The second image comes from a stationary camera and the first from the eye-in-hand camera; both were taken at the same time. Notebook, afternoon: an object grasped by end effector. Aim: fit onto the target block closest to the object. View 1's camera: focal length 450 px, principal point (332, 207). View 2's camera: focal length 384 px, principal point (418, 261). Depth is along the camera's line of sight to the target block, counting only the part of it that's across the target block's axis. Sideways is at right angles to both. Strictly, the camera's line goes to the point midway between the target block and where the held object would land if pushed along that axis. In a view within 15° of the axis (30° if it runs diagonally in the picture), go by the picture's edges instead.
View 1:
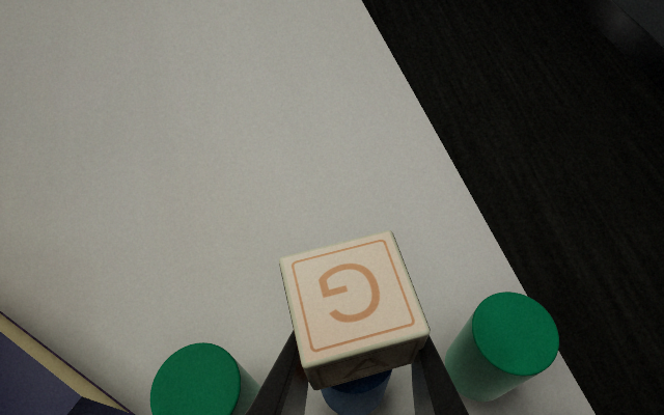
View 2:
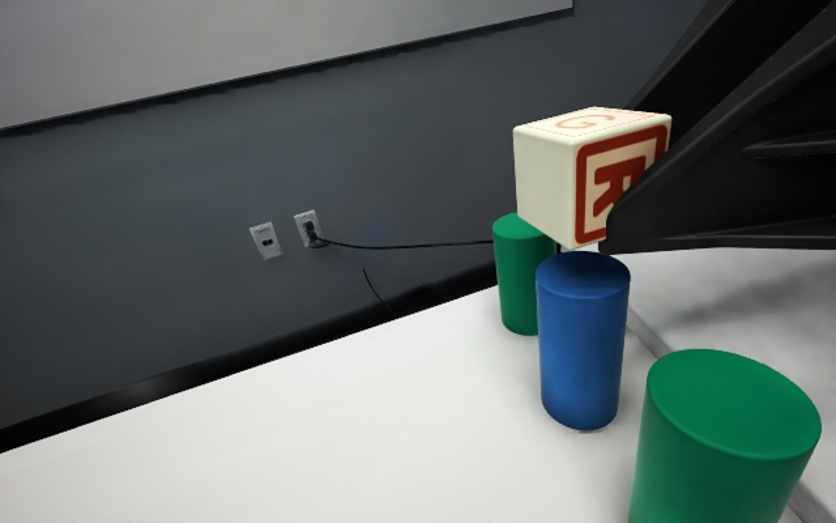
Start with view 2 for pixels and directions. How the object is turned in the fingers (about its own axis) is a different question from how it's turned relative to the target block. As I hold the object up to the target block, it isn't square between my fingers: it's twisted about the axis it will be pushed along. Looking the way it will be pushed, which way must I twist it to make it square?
Clockwise

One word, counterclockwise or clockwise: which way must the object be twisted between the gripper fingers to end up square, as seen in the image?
clockwise

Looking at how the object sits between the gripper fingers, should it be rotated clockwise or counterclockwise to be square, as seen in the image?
Clockwise
